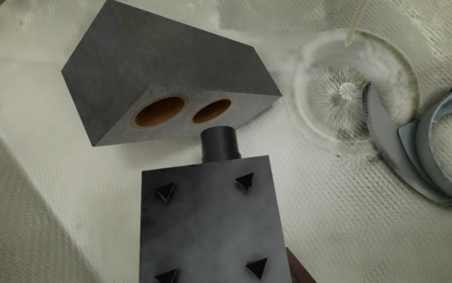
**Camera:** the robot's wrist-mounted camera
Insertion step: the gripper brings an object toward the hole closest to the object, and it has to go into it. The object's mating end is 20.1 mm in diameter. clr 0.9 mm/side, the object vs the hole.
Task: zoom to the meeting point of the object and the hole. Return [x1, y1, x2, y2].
[160, 70, 260, 170]
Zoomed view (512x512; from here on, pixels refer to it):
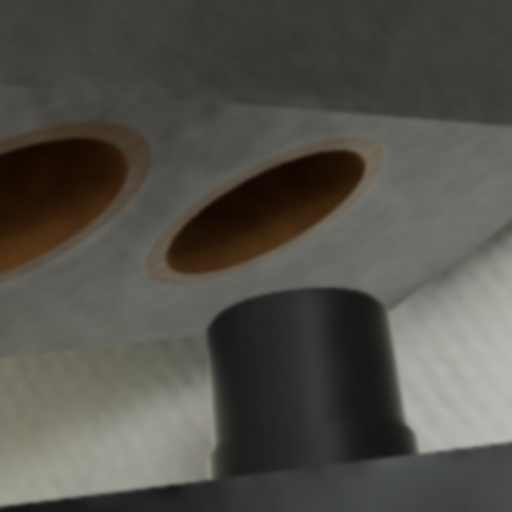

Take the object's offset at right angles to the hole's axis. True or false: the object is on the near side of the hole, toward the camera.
True

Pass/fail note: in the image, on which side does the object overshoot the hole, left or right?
Left

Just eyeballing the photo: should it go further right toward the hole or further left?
It should go further right.

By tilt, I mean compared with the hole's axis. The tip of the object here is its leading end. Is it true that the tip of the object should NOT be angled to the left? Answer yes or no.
no

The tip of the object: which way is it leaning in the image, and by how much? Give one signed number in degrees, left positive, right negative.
-20°
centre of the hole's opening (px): (266, 214)
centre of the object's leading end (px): (296, 314)
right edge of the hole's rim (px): (364, 161)
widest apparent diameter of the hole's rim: 222 px
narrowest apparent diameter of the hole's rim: 74 px
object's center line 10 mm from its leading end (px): (308, 417)
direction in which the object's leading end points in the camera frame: [-0.12, -0.96, 0.25]
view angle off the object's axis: 73 degrees
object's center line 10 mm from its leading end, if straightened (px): (344, 406)
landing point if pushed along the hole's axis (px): (241, 210)
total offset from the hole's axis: 4.9 mm
